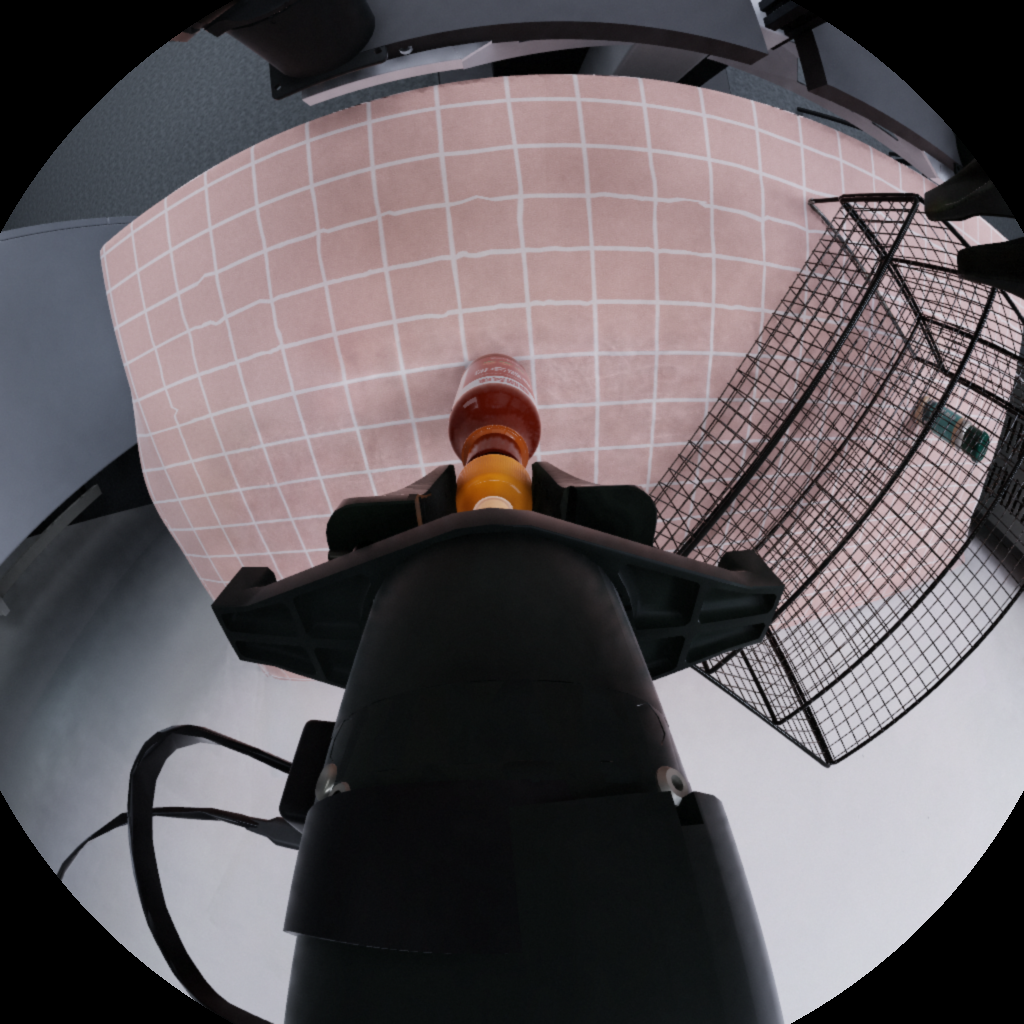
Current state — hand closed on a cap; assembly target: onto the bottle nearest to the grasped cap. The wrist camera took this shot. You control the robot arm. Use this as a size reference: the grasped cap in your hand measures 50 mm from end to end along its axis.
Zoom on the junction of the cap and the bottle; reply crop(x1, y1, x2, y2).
crop(420, 410, 560, 550)
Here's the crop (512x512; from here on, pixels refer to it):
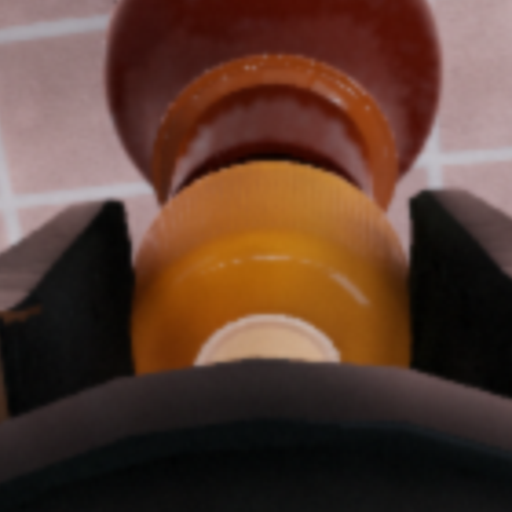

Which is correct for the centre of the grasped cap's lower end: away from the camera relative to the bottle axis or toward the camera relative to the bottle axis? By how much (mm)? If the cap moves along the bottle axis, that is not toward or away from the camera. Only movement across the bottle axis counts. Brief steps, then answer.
Leading end at [270, 289], bottle at [269, 236]
Gap along the axis ≈ 4.5 mm
Pushed straight on, it lands at [271, 270]
Its miss has a component of 33.6 px away from the camera
Scale that way ≈ 7.44 px/mm
Offset = 33.6 / 7.44 = 4.5 mm
Answer: 4.5 mm away

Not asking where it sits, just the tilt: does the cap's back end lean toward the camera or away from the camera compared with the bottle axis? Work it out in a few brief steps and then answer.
If it were straight, the cap would be seen about 30° from end-on
It's seen about 26° from end-on
Its back end leans 30 - 26 = 4° toward the camera, so its leading end points away from the camera
Answer: Toward
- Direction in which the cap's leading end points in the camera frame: [-0.05, -0.49, 0.87]
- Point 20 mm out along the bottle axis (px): [268, 326]
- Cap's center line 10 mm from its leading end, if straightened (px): [269, 334]
